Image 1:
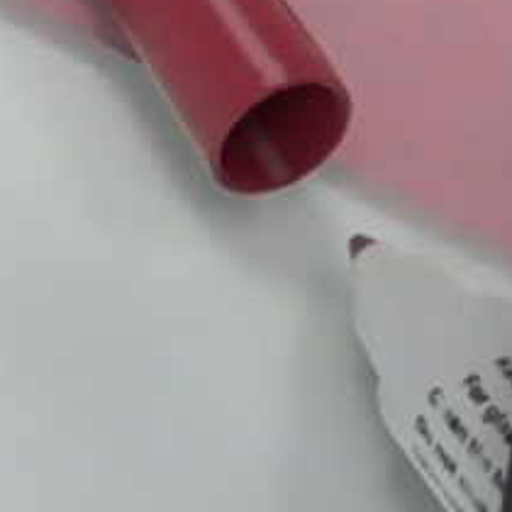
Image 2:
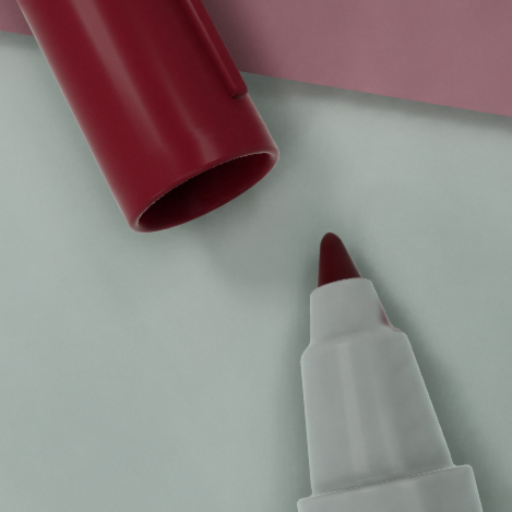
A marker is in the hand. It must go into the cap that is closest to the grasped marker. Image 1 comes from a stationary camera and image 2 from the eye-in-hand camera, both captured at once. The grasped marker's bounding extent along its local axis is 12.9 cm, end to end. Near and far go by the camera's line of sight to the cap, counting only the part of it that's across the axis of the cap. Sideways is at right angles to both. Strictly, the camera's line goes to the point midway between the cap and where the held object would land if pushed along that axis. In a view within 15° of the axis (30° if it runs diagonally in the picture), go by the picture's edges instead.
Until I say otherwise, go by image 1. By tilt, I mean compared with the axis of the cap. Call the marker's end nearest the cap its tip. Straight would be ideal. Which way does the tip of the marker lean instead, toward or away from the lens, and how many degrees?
Away from the lens, 19.1°
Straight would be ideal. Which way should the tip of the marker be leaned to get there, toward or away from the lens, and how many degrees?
Toward the lens, 19.1°
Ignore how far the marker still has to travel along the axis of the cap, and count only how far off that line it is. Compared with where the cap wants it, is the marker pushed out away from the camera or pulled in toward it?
Pushed out
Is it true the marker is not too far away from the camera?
No
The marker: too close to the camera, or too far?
Too far
